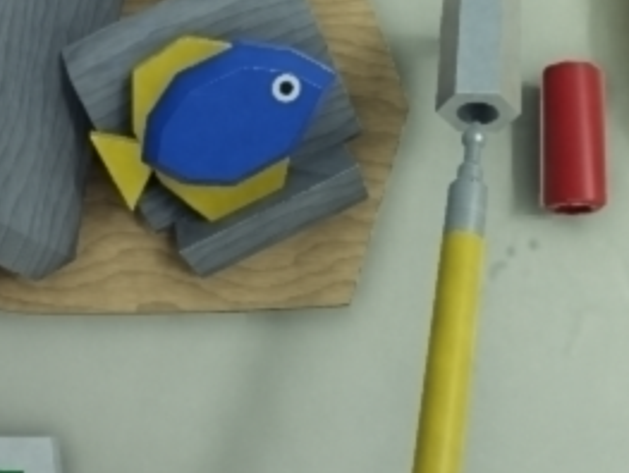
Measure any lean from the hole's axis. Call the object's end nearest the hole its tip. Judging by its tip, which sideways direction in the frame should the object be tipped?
Left

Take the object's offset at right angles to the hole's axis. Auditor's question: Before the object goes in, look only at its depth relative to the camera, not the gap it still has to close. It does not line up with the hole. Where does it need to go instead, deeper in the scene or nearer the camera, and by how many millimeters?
Deeper in the scene, 5.7 mm

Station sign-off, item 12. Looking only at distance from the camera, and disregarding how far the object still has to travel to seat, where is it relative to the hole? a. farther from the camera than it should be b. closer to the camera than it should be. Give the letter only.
b
